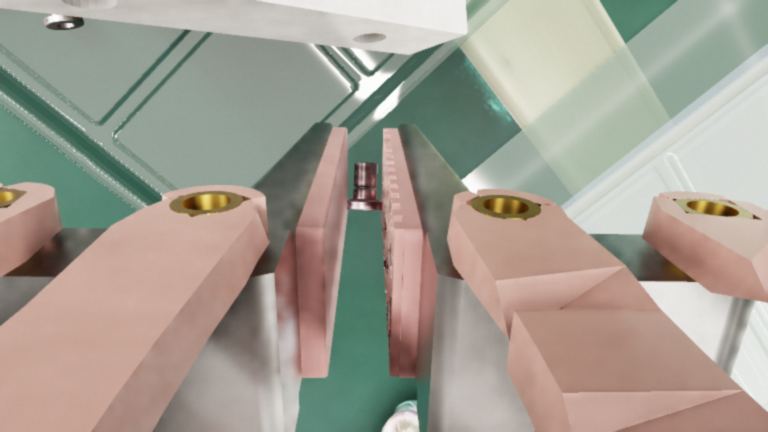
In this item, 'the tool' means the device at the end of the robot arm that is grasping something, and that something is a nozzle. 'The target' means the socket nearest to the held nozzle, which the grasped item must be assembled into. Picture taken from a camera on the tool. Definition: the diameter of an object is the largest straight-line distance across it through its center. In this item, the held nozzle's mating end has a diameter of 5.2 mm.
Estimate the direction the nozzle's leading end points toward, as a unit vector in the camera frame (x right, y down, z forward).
[0.03, -1.00, 0.00]
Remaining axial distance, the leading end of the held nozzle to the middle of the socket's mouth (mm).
25.8 mm
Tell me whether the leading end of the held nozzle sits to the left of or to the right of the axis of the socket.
Left
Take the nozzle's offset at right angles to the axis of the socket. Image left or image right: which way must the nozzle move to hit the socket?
Image right
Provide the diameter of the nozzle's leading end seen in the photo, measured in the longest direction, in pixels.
23
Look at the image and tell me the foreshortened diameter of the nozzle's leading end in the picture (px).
2
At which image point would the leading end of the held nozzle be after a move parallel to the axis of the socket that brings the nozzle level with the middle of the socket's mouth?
[355, 43]
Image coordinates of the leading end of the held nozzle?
[366, 163]
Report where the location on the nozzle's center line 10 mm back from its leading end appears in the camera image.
[364, 209]
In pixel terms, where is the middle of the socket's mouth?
[369, 38]
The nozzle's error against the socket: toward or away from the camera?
Away
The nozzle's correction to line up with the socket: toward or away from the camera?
Toward
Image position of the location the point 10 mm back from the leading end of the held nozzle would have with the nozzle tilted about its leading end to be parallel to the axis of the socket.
[370, 208]
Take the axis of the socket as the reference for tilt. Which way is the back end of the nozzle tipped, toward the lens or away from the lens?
Toward the lens
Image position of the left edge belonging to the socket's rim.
[352, 39]
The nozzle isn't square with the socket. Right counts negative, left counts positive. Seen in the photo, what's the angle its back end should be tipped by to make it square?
-7°
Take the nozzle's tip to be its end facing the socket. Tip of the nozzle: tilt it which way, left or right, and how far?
7° to the left
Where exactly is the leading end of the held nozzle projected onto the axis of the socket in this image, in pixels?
[380, 161]
